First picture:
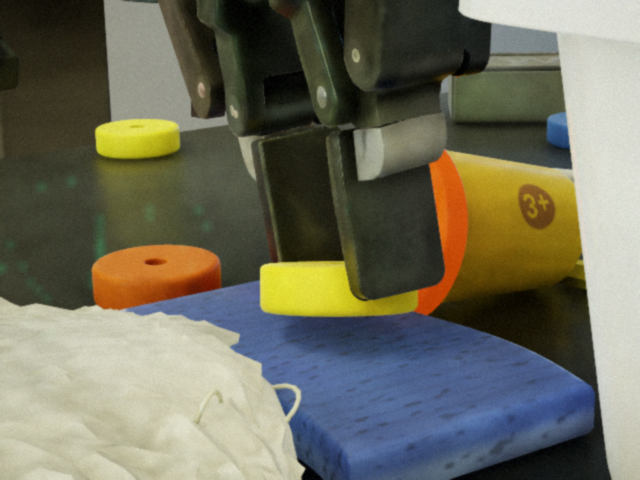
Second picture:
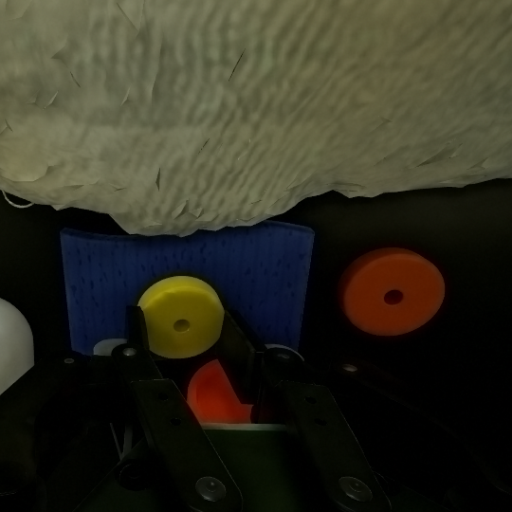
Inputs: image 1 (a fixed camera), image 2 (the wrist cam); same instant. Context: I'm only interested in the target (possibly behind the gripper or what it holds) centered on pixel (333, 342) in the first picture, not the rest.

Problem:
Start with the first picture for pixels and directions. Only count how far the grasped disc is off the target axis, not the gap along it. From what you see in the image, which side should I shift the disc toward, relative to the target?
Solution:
The left

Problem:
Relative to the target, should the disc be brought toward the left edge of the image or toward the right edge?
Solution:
It should be brought toward the left edge.

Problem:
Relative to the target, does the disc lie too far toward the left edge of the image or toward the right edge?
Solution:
It lies too far toward the right edge.

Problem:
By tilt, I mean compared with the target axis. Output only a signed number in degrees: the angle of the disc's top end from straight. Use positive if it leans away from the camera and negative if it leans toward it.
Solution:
14.9

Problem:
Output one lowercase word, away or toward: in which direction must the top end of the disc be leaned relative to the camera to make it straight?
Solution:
toward

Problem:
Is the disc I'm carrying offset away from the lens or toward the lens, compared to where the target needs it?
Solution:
It's offset away from the lens.

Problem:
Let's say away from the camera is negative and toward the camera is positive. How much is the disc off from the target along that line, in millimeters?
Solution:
-0.9 mm
